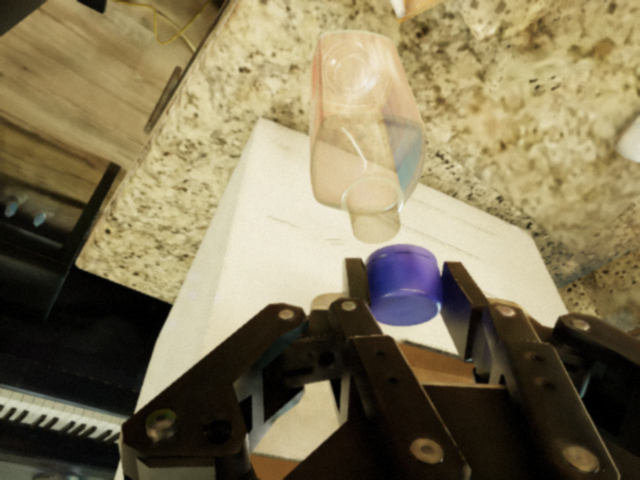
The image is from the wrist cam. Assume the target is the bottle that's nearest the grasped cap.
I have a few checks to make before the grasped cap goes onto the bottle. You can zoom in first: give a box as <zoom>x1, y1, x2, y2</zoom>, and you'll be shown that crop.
<zoom>310, 140, 520, 350</zoom>
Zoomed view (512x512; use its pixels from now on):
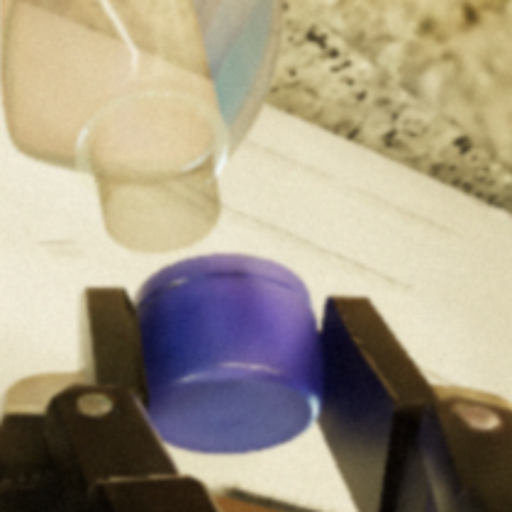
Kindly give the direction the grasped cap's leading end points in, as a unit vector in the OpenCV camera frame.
[0.04, -0.80, 0.60]
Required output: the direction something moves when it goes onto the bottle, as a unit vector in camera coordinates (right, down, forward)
[-0.02, -0.71, 0.70]
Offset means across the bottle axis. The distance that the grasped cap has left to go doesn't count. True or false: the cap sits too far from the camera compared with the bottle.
False
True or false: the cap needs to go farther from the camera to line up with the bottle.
True
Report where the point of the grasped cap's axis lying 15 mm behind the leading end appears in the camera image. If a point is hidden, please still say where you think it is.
x=225, y=381
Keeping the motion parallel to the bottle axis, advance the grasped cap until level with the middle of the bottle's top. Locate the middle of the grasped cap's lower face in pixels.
x=194, y=180
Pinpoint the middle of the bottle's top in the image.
x=161, y=214
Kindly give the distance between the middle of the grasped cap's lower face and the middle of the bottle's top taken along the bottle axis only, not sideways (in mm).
31
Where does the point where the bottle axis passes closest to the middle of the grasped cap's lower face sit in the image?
x=181, y=336
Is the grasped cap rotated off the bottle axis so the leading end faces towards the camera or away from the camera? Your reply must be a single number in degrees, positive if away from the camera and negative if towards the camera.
-7
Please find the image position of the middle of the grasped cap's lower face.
x=219, y=303
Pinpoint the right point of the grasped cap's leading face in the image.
x=310, y=294
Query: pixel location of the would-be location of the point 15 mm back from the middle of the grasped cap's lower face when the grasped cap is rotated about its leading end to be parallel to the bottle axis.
x=233, y=374
